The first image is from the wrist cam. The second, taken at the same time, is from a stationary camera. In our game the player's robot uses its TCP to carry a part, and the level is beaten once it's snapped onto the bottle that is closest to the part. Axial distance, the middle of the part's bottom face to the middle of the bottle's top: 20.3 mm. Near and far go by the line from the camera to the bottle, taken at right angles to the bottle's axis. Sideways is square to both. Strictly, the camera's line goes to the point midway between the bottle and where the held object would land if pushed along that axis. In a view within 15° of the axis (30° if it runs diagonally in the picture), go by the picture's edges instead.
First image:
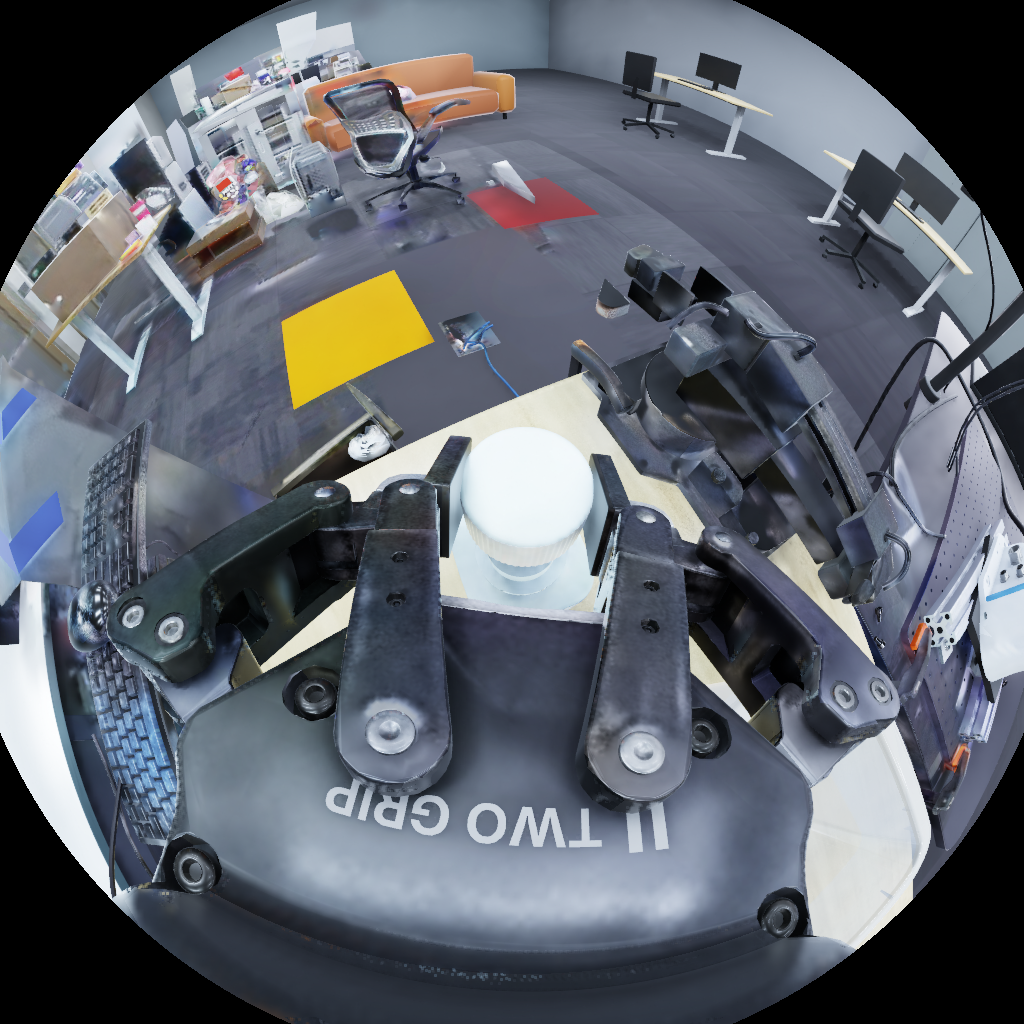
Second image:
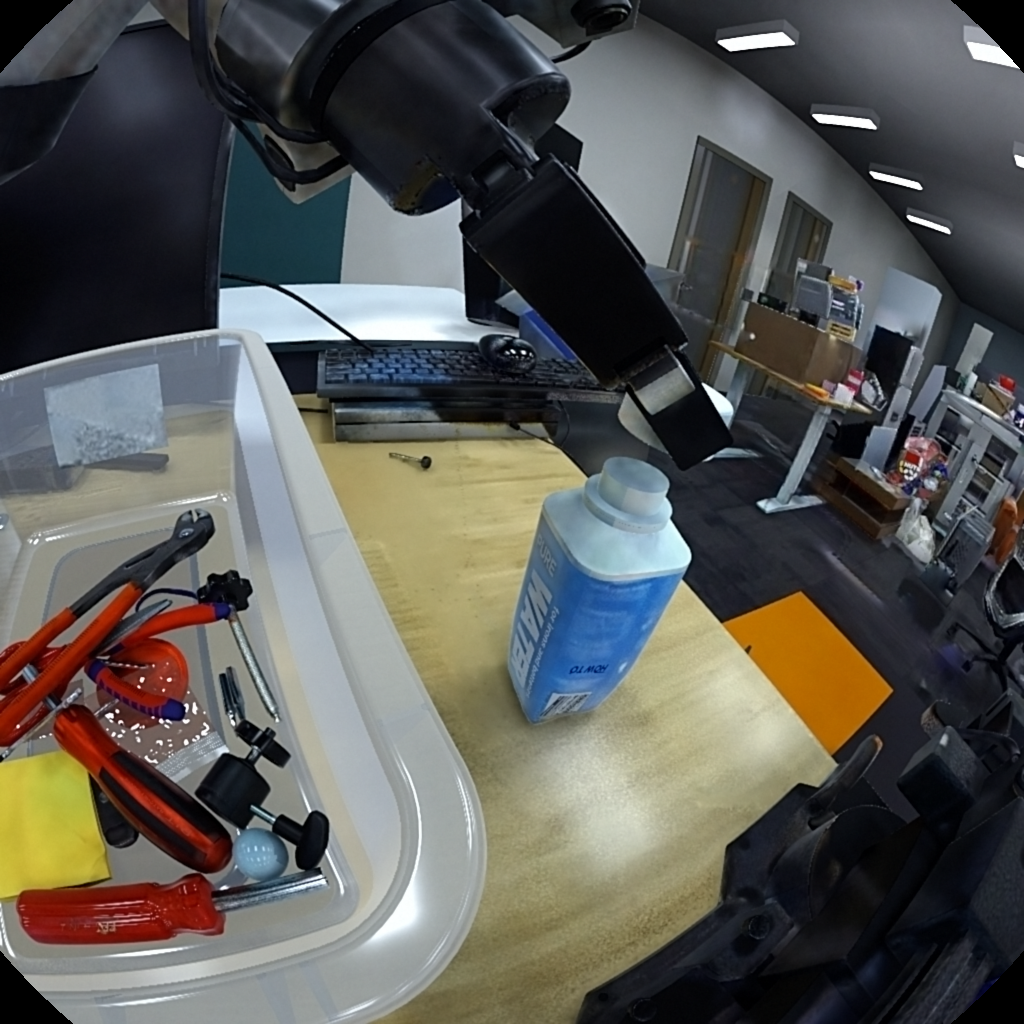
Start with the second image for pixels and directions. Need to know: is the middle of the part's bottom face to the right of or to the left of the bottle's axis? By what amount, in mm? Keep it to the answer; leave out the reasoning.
5.7 mm right
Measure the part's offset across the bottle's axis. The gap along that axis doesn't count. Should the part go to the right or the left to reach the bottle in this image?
The left
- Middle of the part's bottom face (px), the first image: (524, 508)
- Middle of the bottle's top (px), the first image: (521, 540)
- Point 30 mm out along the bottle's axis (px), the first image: (522, 516)
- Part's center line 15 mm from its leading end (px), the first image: (526, 489)
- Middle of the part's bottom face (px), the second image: (666, 433)
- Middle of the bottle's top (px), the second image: (637, 473)
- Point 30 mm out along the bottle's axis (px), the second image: (660, 406)
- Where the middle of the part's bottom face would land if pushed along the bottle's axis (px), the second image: (650, 477)
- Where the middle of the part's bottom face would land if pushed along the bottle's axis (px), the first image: (523, 526)
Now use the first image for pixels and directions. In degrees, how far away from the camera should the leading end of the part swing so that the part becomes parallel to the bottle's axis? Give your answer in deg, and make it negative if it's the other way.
4
